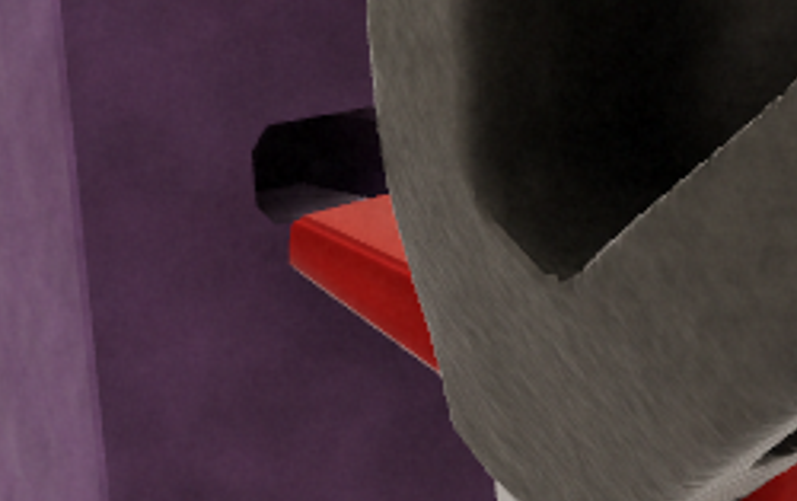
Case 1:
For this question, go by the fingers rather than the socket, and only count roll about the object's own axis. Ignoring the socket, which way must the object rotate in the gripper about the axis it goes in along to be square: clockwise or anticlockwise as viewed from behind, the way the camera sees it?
clockwise
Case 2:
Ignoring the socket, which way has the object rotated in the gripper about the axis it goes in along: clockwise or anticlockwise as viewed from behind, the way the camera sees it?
anticlockwise
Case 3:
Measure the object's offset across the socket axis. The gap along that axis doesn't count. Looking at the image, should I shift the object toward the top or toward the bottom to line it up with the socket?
Shift it toward the top of the image.
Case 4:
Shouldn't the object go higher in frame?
Yes
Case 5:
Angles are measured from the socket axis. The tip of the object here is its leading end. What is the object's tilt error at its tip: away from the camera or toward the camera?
The tip is off by 8.4° toward the camera.
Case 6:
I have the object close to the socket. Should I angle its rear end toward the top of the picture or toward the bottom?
Top
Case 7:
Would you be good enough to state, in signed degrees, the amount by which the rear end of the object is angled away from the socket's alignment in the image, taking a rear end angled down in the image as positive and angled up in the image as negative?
+11.2°
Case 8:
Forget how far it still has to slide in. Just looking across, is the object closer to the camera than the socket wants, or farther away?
closer
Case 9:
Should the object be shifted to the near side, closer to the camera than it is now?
No
